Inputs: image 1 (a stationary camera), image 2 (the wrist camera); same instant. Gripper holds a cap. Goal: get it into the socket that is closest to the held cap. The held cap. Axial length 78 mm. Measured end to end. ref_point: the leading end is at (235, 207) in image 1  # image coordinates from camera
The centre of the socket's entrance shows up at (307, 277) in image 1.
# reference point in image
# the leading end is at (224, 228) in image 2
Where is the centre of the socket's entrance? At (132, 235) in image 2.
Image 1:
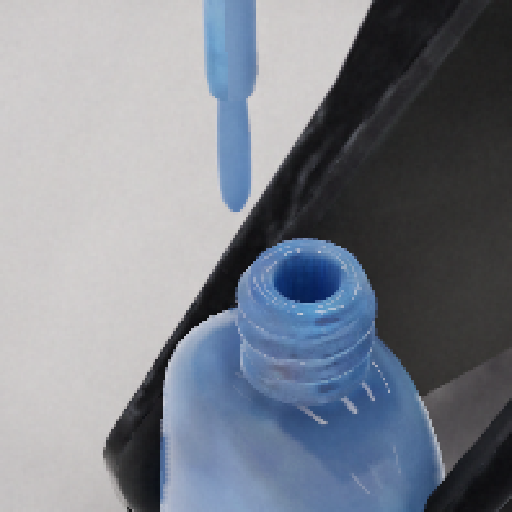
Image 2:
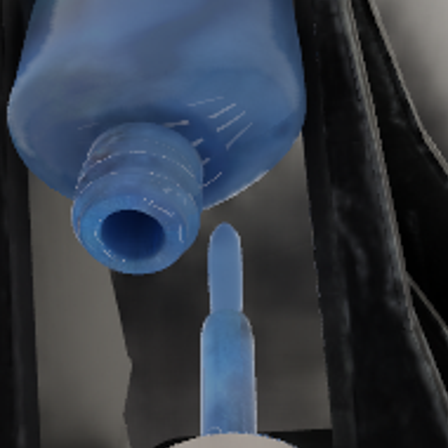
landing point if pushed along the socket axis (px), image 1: (235, 223)
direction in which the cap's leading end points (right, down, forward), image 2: [-0.06, -0.67, 0.74]
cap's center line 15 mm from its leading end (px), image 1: (231, 74)
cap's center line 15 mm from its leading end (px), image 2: (226, 337)
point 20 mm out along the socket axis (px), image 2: (106, 380)

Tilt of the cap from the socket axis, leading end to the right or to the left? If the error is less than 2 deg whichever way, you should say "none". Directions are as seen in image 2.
left

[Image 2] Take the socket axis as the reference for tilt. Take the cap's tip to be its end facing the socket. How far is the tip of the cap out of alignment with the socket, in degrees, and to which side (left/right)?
5 degrees, left
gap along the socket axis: 1.9 mm
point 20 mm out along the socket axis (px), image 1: (310, 111)

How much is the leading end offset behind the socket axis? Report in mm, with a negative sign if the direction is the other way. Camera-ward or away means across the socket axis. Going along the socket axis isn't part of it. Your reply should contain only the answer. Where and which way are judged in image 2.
-4.3

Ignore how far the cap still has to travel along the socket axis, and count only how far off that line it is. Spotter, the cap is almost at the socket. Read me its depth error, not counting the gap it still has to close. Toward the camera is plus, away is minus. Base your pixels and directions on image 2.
+4.3 mm
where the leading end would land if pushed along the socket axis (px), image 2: (225, 215)

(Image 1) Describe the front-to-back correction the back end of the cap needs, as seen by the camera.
Leaning toward the camera

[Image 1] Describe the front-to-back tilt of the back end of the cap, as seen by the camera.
Leaning away from the camera
